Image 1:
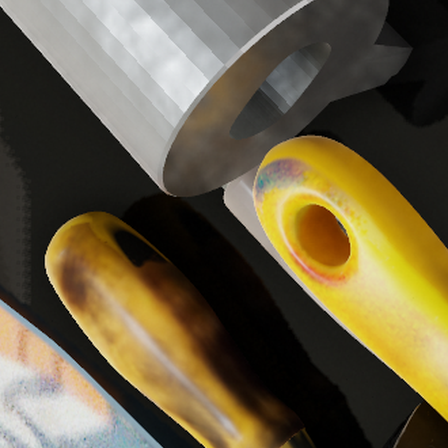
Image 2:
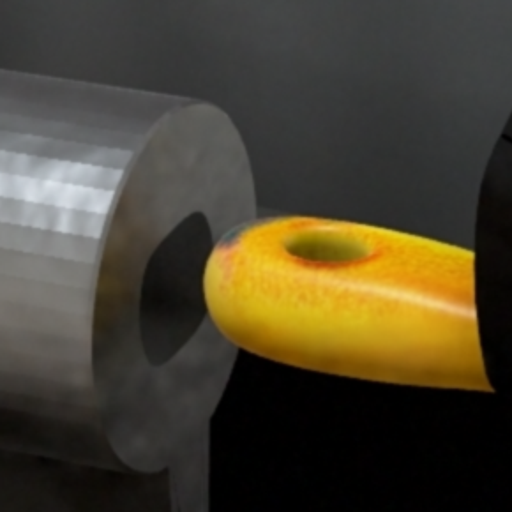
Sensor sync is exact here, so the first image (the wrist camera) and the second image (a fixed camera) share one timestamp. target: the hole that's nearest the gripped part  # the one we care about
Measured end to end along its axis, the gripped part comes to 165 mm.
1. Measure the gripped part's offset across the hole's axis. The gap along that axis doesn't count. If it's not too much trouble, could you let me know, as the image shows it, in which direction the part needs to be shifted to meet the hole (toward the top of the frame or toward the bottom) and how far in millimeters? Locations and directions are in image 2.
Toward the bottom of the frame, 2.6 mm
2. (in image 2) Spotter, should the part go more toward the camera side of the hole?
No
